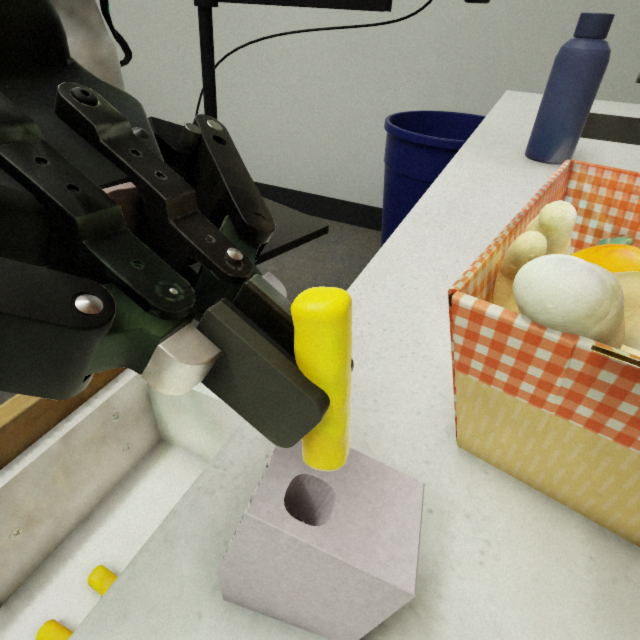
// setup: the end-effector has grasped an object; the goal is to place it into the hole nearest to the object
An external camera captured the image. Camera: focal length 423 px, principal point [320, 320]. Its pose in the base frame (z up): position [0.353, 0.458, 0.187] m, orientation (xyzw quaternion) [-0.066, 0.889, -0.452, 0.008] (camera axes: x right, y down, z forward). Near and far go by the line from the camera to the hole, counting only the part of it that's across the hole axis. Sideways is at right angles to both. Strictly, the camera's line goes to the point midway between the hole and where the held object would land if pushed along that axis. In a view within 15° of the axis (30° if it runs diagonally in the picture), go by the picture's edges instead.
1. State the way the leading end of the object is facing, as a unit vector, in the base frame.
[-0.09, 0.07, -0.99]
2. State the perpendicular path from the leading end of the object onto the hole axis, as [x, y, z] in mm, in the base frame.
[-2.5, 0.2, -0.8]
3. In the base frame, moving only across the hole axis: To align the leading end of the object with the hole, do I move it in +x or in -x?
-x
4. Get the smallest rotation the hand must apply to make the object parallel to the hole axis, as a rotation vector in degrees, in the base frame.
[-4, -22, -1]
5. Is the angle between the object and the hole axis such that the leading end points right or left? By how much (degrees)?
22 degrees right
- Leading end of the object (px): [327, 457]
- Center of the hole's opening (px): [310, 499]
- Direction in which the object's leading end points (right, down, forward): [0.03, 0.85, 0.52]
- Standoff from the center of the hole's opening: 22.4 mm
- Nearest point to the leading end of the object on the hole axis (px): [335, 460]
